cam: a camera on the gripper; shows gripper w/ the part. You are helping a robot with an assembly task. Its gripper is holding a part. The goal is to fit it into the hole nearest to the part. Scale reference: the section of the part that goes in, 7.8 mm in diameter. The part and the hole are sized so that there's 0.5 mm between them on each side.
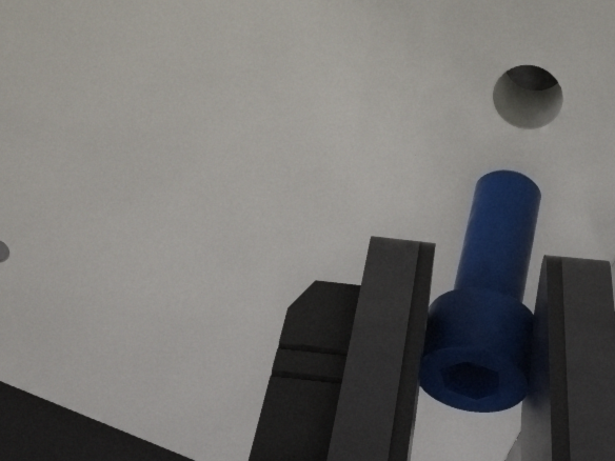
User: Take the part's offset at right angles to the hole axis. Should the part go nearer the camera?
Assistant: Yes

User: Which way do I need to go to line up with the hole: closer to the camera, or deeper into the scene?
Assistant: Closer to the camera.

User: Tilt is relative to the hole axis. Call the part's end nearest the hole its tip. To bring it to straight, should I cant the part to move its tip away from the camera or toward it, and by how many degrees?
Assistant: Tip away from the camera, 22°

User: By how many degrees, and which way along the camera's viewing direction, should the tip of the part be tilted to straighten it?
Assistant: 22° away from the camera
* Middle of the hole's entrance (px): (527,98)
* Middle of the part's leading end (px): (508,189)
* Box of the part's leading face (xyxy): [476, 167, 541, 211]
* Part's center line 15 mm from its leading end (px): (488,292)
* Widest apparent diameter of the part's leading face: 66 px
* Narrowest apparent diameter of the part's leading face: 42 px
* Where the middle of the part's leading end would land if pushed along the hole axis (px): (525,109)
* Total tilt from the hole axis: 22°
